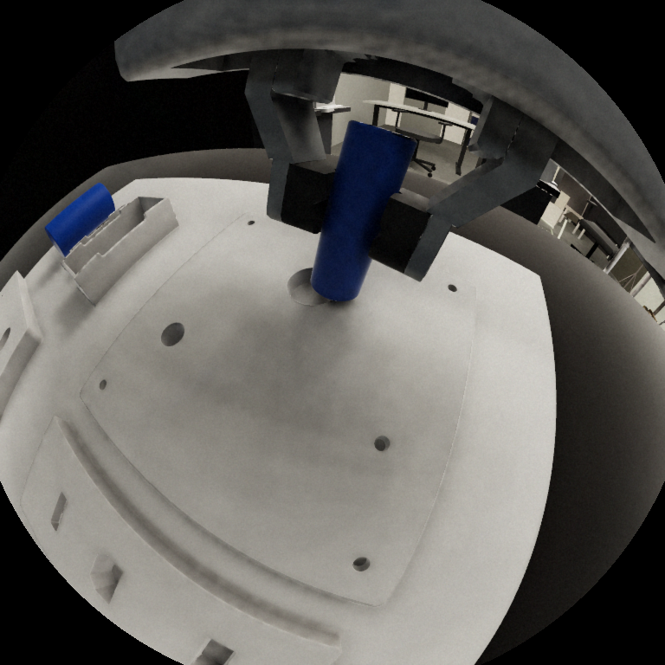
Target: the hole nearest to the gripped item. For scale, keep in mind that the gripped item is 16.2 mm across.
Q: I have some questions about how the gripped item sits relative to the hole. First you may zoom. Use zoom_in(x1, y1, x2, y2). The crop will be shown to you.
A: zoom_in(130, 40, 430, 340)
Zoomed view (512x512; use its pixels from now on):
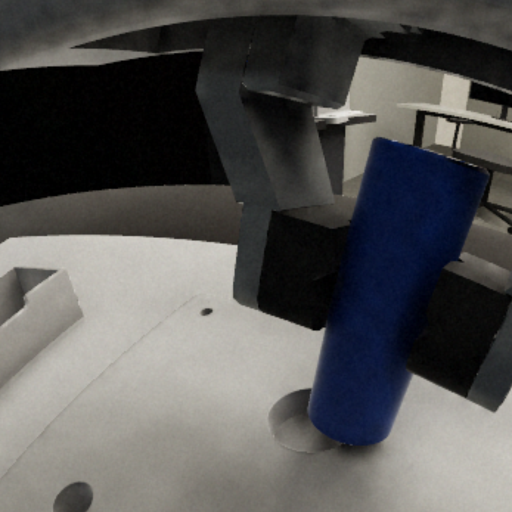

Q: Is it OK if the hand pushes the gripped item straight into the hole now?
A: Not yet. Tilt the gripped item's top 10° to the left and 6° toward the viewer, pivoting on its leading end. Move the gripped item 7.2 mm to the left and 1.7 mm away from the viewer. Then guide it straight in.

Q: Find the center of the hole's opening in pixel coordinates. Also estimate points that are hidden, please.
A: (312, 417)

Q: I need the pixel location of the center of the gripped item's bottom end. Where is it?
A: (349, 417)

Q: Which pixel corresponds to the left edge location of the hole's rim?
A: (267, 417)

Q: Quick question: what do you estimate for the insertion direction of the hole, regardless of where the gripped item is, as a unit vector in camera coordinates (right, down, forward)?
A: [-0.04, 0.55, 0.83]

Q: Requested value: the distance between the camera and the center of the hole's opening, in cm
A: 8.3 cm

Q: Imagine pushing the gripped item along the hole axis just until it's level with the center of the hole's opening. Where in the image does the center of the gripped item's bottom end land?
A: (349, 424)

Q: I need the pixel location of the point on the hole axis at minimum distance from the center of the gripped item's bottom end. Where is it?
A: (311, 410)
